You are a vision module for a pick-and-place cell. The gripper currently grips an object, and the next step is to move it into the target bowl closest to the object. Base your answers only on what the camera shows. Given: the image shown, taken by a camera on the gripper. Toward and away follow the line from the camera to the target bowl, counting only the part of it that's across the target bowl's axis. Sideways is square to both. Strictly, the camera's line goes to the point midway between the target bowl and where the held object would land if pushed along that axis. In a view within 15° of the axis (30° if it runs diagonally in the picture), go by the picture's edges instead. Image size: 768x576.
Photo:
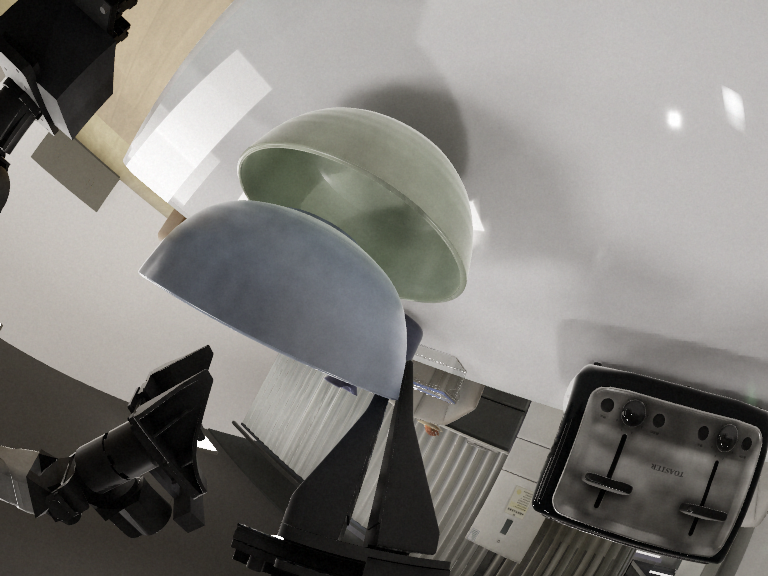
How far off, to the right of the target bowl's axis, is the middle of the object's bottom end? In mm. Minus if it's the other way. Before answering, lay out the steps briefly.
Leading end at [317, 237], target bowl at [343, 238]
Gap along the axis ≈ 6.2 mm
Pushed straight in, it lands at [323, 227]
Its miss has a component of 23.0 px left
Scale that way ≈ 1.96 px/mm
Offset = 23.0 / 1.96 = 11.7 mm
Answer: -11.7

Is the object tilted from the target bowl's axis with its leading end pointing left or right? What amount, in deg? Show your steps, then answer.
Leading end at [317, 237]
50 mm back along its center line: [270, 327]
If it were straight, that would be at [265, 324]
The difference has a component of 5.2 px right
At about 2.12 px/mm, that's 5.2 / 2.12 = 2.5 mm
Its back end leans asin(2.5 / 50) = 3° that way, so its leading end points left
Answer: 3° left

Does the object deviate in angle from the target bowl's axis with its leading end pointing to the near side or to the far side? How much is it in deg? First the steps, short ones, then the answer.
If it were straight, the object would be seen about 72° from end-on
It's seen about 70° from end-on
Its back end leans 72 - 70 = 2° to the near side, so its leading end points to the far side
Answer: 2° to the far side

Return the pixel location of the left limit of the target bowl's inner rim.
[239, 176]

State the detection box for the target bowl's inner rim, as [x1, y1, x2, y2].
[241, 149, 460, 300]

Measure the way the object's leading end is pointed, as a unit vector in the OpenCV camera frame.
[0.39, -0.87, 0.30]
